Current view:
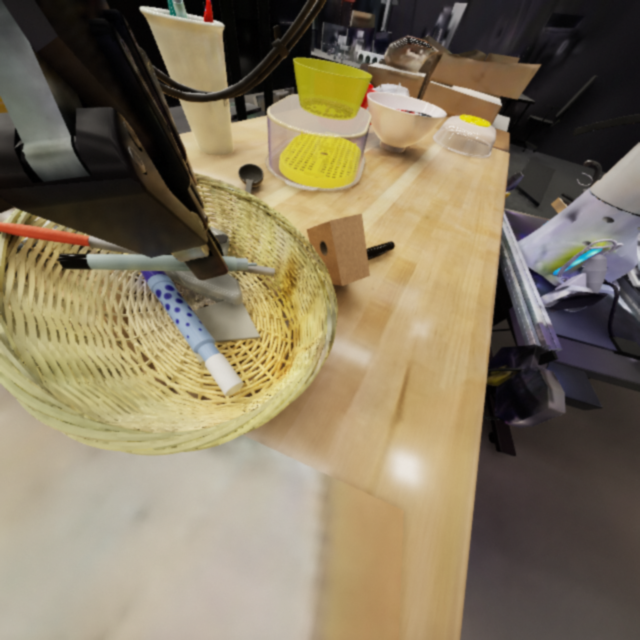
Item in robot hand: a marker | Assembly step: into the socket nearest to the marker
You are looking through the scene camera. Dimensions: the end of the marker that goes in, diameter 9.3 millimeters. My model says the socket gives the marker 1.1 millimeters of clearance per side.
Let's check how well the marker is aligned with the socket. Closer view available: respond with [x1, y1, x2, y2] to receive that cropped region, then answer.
[210, 200, 350, 340]
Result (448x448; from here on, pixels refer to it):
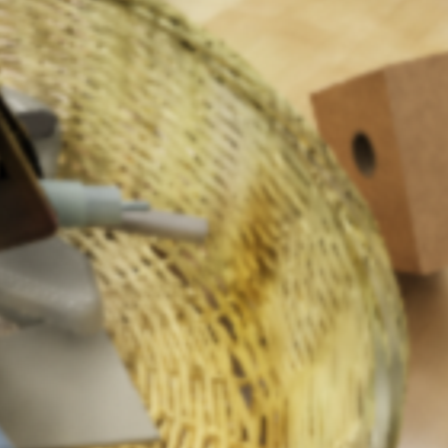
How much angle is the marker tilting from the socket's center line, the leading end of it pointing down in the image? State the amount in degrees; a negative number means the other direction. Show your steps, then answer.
Leading end at (151, 206)
20 mm back along its center line: (68, 205)
If it were straight, that would be at (73, 227)
The difference has a component of 23.2 px up in the image
At about 4.34 px/mm, that's 23.2 / 4.34 = 5.3 mm
Its tail end leans asin(5.3 / 20) = 15° that way, so its leading end points down in the image
So: +15
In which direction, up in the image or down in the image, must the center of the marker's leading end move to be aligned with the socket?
Down
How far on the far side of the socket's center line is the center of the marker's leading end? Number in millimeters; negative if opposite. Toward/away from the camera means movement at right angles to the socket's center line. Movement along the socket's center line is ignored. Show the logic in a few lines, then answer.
Leading end at (151, 206), socket at (363, 154)
Gap along the axis ≈ 59.6 mm
Pushed straight in, it lands at (346, 152)
Its miss has a component of 15.7 px away from the camera
Scale that way ≈ 1.64 px/mm
Offset = 15.7 / 1.64 = 9.6 mm
So: +9.6
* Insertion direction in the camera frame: [0.85, -0.37, 0.37]
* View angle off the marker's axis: 77°
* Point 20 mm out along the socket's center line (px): (301, 171)
